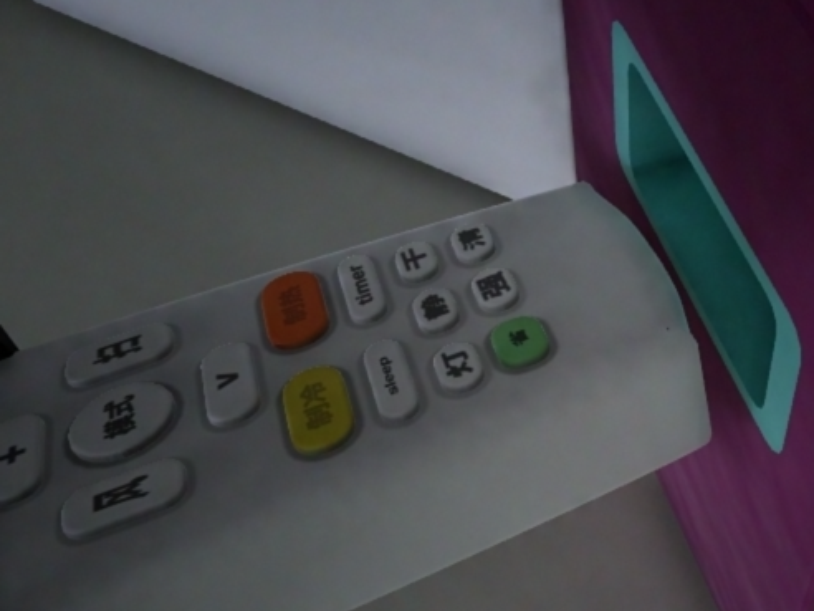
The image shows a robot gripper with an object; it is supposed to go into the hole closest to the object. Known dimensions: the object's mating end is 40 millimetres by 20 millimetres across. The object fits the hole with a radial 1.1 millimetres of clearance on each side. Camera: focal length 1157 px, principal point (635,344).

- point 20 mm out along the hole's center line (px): (538,285)
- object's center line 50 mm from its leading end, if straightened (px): (283,430)
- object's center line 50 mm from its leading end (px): (286,435)

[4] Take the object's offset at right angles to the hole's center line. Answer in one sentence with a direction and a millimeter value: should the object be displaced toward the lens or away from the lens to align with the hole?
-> It should be displaced 10.3 mm toward the lens.

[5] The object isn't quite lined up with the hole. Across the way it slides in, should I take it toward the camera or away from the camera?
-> toward

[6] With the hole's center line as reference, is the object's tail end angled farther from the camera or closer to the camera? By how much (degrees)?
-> farther, 1 degree

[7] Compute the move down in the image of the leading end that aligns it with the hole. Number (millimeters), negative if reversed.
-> -6.6

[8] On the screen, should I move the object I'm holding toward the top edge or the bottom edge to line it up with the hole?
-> top
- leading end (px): (663,299)

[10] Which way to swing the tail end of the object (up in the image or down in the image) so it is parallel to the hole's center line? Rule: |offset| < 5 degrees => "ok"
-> ok
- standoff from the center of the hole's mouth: 3.7 mm
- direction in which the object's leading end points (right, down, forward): [0.92, -0.34, 0.17]
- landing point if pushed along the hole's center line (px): (690,290)

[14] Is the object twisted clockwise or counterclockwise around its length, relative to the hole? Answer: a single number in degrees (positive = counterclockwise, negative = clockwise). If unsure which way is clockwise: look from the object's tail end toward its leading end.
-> 18

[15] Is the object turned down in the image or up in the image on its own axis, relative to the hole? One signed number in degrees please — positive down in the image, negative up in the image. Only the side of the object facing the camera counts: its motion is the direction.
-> -18
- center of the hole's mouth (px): (694,233)
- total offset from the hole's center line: 12.2 mm
